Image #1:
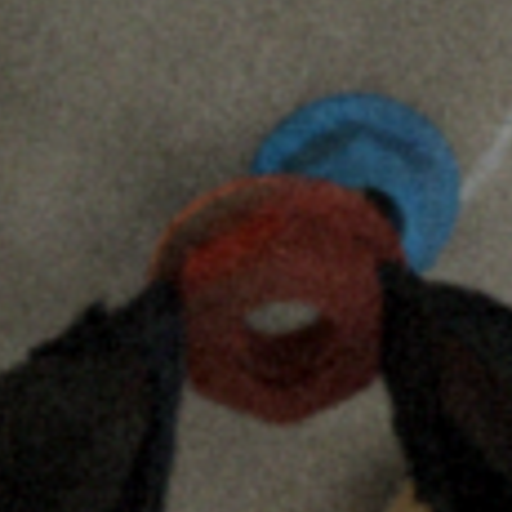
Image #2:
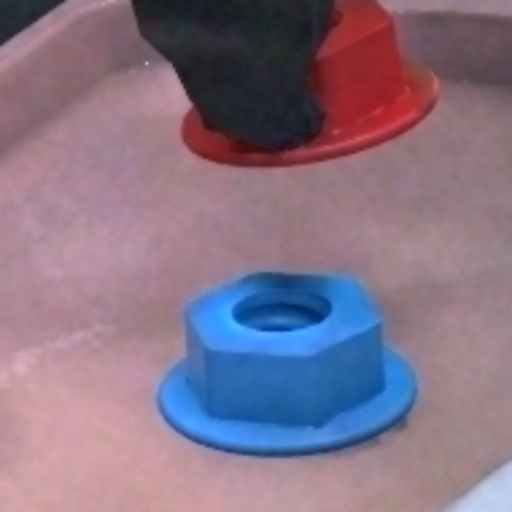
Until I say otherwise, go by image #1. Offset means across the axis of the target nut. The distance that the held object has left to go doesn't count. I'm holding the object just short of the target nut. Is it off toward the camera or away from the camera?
It's off toward the camera.
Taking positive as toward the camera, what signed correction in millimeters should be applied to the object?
-3.6 mm
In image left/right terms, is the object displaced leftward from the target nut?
Yes
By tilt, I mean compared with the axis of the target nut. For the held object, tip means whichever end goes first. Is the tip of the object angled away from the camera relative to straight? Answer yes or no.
no
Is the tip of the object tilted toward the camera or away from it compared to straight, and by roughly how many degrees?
Toward the camera, 7°
